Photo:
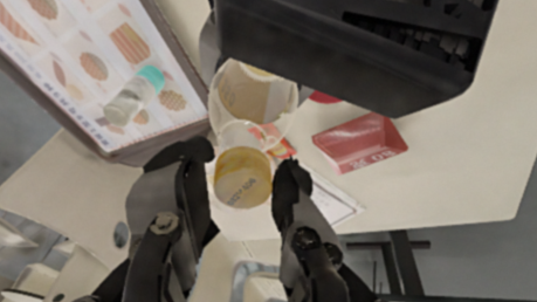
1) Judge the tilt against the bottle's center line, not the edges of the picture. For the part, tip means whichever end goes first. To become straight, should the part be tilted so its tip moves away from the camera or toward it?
It should be tilted so its tip moves toward the camera.
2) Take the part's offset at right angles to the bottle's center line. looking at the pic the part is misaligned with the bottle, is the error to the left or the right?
to the right
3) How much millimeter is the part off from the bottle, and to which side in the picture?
3.6 mm to the right
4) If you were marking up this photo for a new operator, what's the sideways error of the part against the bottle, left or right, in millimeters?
Right, 3.6 mm
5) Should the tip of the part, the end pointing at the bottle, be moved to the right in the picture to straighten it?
Yes
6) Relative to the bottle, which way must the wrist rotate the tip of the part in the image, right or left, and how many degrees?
Right, 9 degrees
